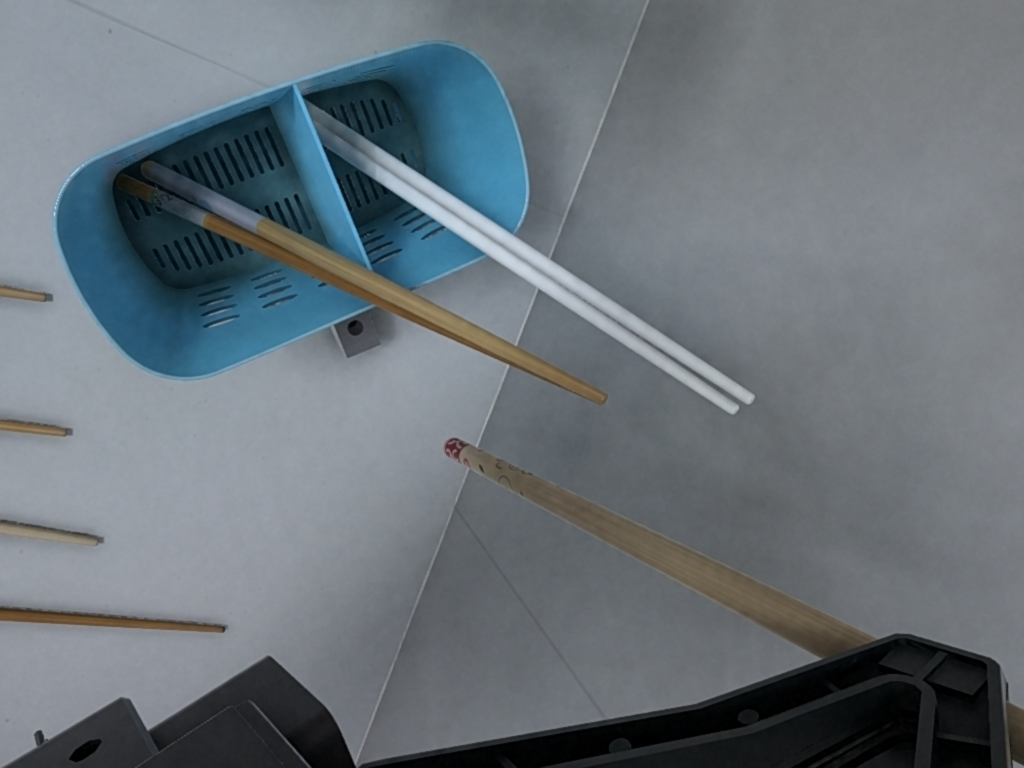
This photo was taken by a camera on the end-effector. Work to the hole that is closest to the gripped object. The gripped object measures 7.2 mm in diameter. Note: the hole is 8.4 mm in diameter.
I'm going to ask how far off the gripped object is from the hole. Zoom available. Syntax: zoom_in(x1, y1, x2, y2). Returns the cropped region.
zoom_in(290, 270, 530, 510)
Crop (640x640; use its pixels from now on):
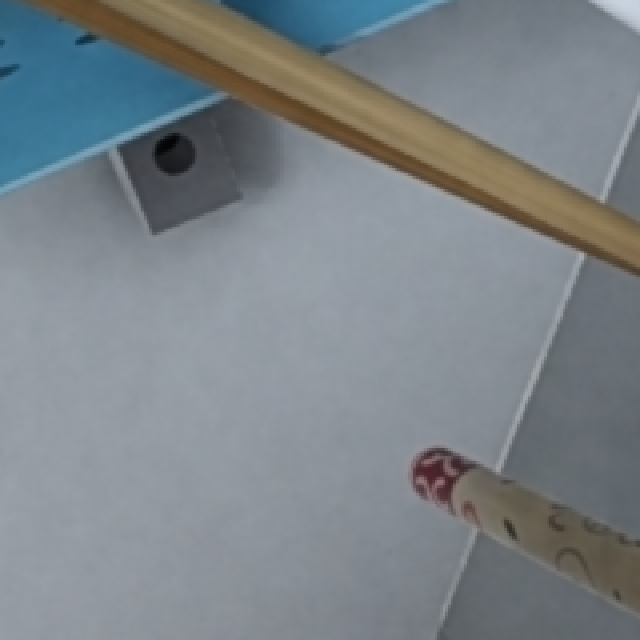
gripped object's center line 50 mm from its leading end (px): (602, 559)
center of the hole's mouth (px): (174, 154)
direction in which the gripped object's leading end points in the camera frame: [-0.45, -0.12, 0.89]

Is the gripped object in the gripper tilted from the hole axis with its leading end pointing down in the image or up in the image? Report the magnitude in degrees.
down, 11 degrees

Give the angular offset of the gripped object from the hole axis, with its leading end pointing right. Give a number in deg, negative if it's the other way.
-4

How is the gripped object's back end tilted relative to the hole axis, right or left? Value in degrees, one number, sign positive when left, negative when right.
-4
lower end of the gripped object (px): (431, 472)

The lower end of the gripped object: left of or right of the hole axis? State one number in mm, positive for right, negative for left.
2.2
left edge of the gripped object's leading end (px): (405, 477)
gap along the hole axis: 156.2 mm

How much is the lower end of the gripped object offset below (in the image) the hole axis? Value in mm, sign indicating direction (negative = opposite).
2.7
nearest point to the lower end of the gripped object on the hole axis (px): (415, 456)
